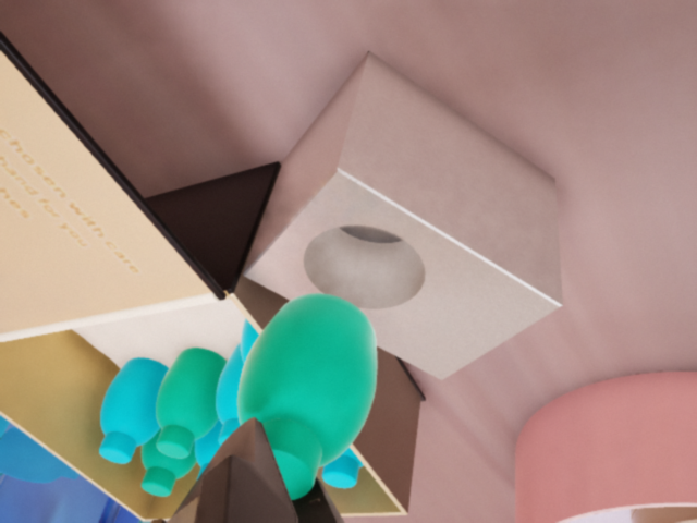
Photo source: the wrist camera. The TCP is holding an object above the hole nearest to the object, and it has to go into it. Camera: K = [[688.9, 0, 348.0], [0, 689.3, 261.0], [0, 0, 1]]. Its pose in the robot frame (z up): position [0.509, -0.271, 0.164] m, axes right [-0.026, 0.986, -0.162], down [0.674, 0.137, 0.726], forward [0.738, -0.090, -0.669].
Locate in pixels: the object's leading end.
(325, 333)
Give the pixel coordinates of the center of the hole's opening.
(363, 269)
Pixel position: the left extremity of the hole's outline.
(303, 256)
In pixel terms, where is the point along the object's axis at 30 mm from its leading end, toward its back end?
(292, 430)
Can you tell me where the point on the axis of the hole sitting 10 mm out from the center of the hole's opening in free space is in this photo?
(357, 300)
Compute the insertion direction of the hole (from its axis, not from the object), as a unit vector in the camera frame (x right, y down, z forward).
[0.16, -0.73, 0.67]
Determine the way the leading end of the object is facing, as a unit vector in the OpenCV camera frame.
[0.18, -0.51, 0.84]
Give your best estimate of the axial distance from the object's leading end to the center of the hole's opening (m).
0.0234 m
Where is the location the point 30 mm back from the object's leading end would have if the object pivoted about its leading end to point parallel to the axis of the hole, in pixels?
(297, 457)
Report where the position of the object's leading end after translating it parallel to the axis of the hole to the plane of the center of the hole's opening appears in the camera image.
(343, 257)
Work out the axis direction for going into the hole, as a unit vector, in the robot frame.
[0.00, 0.00, -1.00]
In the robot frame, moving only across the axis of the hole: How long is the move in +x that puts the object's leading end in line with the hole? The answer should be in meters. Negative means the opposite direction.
0.0033
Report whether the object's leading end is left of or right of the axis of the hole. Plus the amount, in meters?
left, 0.0056 m
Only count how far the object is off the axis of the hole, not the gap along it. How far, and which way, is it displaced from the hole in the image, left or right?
5.6 mm left
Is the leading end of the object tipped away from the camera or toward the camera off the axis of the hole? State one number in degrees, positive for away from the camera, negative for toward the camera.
15
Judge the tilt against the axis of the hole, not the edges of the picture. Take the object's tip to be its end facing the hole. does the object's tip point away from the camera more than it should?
yes
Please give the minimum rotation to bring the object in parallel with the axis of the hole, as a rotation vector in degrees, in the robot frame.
[-2, 16, 0]
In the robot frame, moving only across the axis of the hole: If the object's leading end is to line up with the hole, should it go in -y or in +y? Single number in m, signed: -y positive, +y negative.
-0.0053
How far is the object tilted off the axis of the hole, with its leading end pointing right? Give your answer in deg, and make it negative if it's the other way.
3
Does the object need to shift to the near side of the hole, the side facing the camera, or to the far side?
far
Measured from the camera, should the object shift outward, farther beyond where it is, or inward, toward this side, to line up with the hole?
Outward
